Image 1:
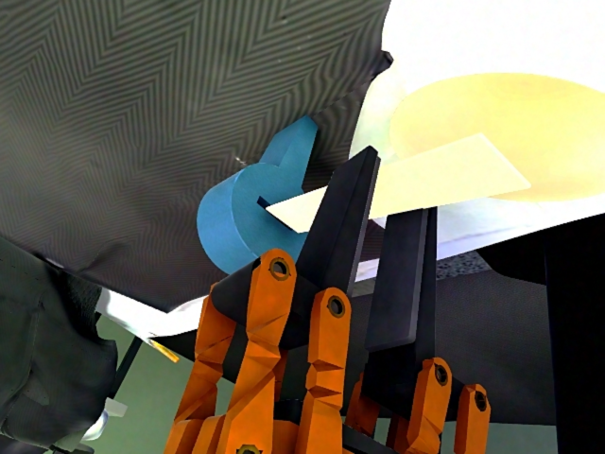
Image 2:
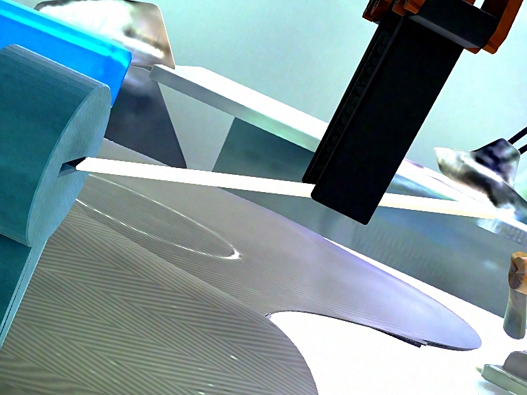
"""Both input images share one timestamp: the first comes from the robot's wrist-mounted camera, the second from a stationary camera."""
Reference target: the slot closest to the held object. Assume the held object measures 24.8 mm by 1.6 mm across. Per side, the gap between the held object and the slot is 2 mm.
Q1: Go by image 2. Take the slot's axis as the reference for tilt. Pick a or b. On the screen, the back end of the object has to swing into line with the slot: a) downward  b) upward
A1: a
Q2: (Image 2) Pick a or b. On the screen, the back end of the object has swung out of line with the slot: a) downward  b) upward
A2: b
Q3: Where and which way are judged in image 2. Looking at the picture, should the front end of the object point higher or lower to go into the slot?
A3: higher
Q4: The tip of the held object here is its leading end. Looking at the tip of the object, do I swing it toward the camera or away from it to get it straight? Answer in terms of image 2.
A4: Away
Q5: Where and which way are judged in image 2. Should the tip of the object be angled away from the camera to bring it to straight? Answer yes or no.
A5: yes
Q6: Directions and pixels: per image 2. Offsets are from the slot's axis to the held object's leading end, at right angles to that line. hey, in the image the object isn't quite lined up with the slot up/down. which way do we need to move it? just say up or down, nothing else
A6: down
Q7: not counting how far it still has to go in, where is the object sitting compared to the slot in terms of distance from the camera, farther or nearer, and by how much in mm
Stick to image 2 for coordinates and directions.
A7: nearer, 4.4 mm
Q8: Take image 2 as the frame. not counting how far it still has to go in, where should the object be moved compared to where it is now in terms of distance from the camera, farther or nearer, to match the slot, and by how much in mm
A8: farther, 4.4 mm
